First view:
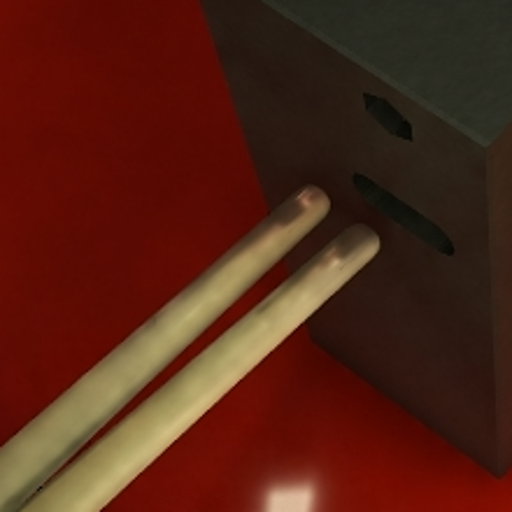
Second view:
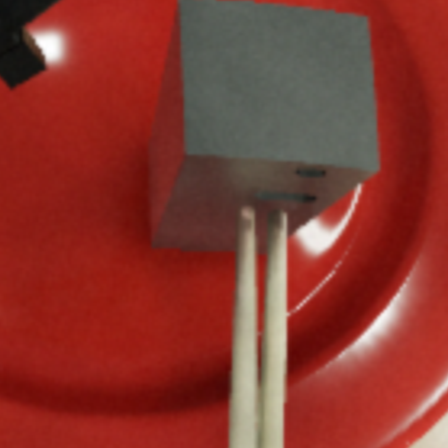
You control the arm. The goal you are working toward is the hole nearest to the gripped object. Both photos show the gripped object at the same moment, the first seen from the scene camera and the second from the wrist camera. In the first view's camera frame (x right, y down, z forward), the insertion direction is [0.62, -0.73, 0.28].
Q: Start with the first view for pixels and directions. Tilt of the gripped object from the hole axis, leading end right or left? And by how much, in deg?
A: 6 degrees right

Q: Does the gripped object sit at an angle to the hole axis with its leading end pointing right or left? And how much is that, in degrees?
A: 6 degrees right

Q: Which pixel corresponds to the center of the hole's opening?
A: (402, 214)

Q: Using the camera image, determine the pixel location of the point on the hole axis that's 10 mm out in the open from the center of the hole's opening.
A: (339, 287)

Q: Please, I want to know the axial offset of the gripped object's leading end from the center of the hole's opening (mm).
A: 3.0

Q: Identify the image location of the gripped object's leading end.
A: (346, 213)

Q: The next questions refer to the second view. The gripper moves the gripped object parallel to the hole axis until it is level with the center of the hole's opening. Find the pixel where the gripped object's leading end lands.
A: (260, 196)

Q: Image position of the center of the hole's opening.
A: (285, 196)

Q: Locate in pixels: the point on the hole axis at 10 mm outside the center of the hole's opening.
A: (287, 241)

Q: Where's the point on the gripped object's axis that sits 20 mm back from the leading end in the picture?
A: (260, 297)

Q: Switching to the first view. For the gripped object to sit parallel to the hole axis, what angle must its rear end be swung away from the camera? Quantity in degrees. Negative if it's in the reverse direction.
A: 7

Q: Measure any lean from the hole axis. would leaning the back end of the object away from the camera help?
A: yes

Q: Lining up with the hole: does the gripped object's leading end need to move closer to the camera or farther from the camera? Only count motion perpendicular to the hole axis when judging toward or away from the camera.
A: Closer

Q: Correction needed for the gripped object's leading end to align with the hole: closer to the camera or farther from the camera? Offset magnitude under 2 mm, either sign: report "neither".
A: Closer

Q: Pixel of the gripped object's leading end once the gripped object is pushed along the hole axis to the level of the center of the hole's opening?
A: (364, 192)

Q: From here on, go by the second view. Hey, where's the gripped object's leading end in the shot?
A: (261, 209)

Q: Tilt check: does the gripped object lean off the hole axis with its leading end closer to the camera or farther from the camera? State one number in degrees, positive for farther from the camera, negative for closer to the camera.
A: 9

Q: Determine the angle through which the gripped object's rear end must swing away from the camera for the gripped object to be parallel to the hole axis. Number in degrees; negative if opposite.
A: 9
